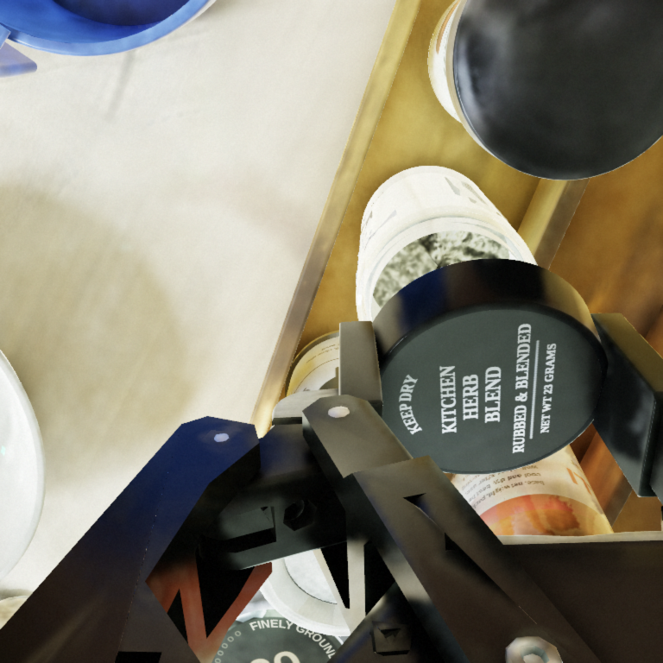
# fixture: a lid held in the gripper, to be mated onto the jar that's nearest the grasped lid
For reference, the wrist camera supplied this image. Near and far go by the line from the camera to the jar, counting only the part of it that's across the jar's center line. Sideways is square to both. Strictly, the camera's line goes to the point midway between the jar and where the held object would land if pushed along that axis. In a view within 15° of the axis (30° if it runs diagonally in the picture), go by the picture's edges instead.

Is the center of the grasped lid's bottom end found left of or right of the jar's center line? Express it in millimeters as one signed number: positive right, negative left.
2
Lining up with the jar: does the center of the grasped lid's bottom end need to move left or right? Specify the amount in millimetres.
left, 2 mm
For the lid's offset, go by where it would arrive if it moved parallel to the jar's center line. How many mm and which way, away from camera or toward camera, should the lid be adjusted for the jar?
3 mm toward the camera.
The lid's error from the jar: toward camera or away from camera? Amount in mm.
Away from camera, 3 mm.
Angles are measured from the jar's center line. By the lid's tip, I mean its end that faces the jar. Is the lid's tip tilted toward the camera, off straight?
Yes.
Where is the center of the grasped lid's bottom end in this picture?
(477, 352)
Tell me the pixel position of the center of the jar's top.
(452, 312)
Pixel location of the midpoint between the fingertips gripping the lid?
(474, 354)
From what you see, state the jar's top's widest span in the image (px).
184 px
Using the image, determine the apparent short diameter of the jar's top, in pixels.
171 px
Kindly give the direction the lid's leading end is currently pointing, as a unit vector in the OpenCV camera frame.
[-0.02, -0.63, 0.77]
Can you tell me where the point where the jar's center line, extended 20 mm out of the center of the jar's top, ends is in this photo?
(460, 339)
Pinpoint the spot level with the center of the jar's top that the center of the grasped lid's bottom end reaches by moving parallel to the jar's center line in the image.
(465, 321)
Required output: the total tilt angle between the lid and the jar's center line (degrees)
21°
